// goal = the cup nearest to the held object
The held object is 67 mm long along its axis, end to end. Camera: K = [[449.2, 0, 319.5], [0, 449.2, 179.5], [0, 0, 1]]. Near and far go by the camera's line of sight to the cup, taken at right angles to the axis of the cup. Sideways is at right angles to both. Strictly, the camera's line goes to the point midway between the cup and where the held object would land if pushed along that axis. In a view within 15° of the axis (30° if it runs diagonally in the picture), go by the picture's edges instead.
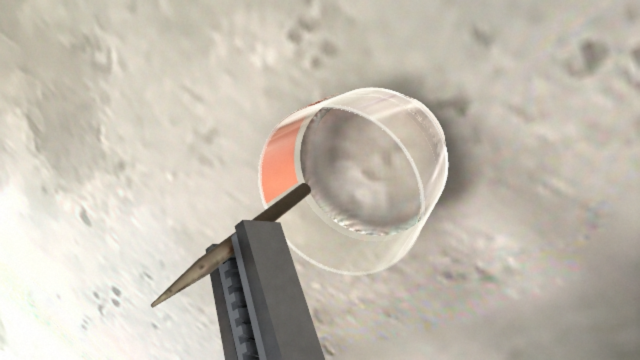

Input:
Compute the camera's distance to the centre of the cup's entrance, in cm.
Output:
14.6 cm
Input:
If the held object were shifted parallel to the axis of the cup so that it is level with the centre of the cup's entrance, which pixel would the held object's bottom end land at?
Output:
[307, 187]
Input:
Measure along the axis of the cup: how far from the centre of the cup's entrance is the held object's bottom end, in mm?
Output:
1.5 mm
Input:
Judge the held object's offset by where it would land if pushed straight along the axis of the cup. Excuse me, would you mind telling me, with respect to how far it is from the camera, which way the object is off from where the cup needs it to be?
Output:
Too far from the camera
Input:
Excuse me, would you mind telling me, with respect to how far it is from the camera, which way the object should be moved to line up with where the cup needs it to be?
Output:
Nearer the camera
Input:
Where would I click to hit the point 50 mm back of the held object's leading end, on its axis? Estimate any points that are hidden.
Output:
[206, 264]
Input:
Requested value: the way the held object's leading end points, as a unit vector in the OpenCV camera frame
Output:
[0.44, -0.34, 0.83]
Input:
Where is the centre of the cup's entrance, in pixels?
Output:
[333, 195]
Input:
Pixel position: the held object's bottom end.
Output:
[305, 188]
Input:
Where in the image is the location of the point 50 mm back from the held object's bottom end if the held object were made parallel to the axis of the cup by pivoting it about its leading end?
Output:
[204, 263]
